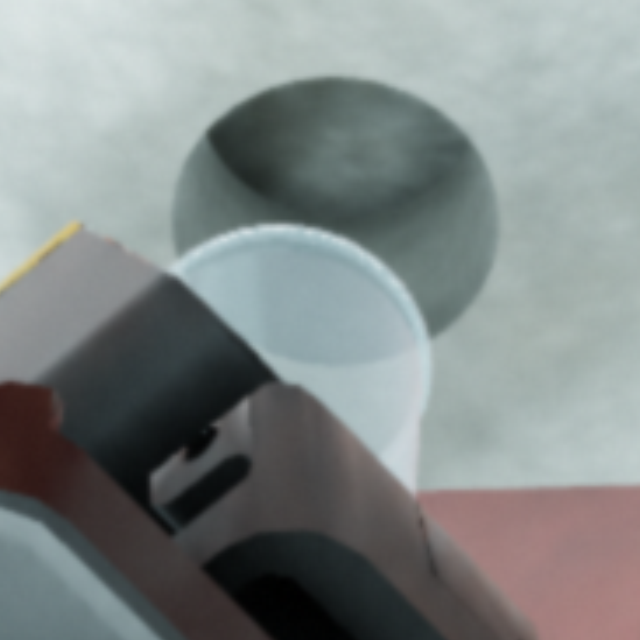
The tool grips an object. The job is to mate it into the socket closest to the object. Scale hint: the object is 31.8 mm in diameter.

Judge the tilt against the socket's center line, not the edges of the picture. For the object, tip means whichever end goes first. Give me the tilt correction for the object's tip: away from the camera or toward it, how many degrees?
Toward the camera, 8°
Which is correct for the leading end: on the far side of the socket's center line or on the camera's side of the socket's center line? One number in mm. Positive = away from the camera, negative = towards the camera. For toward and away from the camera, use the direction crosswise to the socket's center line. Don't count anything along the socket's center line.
14.2
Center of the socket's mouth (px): (335, 225)
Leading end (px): (279, 365)
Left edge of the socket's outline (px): (171, 216)
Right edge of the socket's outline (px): (499, 234)
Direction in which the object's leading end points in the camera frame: [0.03, -0.24, 0.97]
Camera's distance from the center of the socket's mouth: 22.6 cm
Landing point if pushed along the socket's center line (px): (281, 338)
